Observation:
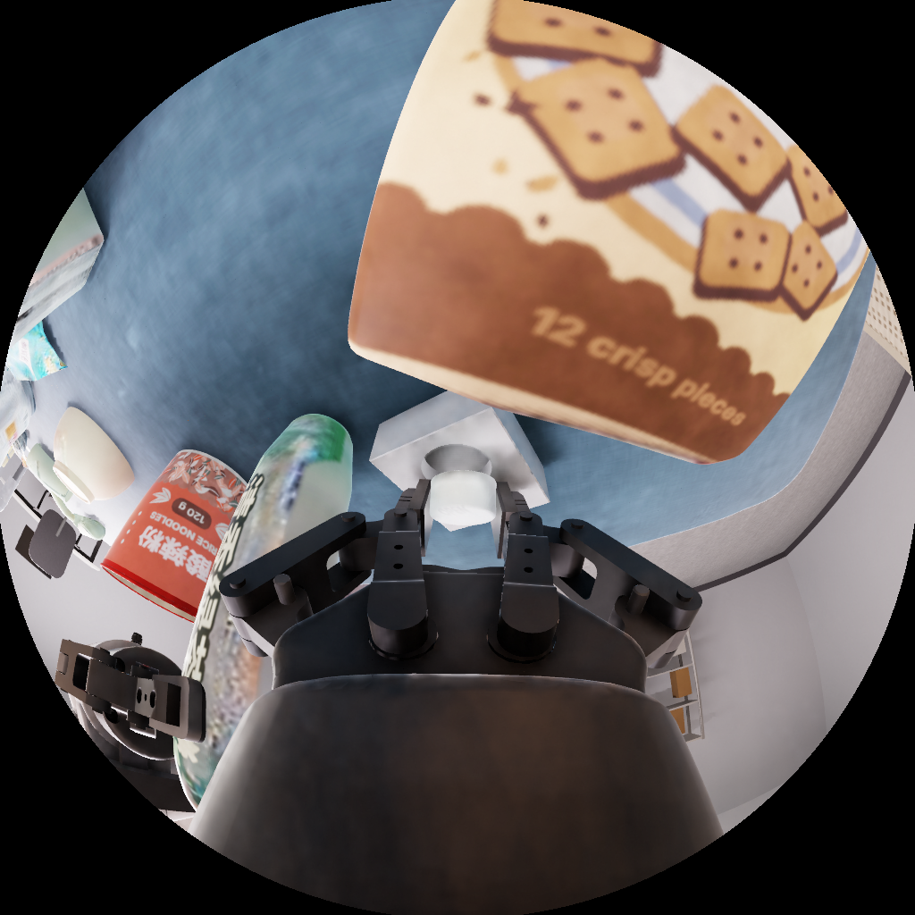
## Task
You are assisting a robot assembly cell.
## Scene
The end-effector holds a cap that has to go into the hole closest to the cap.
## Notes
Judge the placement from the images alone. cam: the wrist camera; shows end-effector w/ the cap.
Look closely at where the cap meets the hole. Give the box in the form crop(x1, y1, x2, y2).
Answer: crop(410, 410, 540, 540)
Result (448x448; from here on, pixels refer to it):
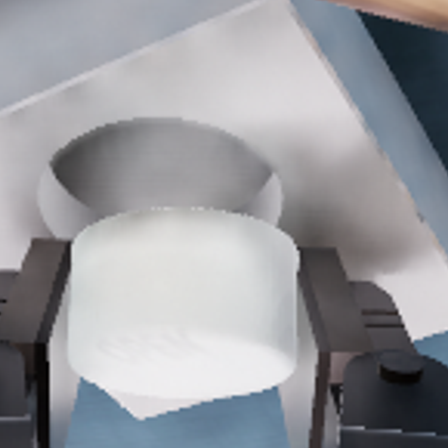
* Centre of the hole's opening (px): (160, 204)
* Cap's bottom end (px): (184, 254)
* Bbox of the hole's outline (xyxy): [38, 117, 282, 277]
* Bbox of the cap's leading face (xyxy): [72, 206, 297, 293]
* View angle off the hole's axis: 49.2 degrees
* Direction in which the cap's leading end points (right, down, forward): [0.03, -0.89, 0.45]
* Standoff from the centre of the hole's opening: 6.3 mm
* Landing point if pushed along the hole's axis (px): (185, 218)
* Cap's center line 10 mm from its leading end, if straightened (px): (184, 314)

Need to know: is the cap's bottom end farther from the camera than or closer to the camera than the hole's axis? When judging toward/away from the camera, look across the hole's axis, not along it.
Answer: Farther

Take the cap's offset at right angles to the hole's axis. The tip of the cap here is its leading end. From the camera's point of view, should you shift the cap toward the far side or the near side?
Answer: The near side

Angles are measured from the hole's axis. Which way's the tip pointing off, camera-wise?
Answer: Toward the camera.

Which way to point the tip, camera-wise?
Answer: Away from the camera.

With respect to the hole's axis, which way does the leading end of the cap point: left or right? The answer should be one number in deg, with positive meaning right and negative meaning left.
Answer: 0.5
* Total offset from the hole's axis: 4.6 mm
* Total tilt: 15.8 degrees
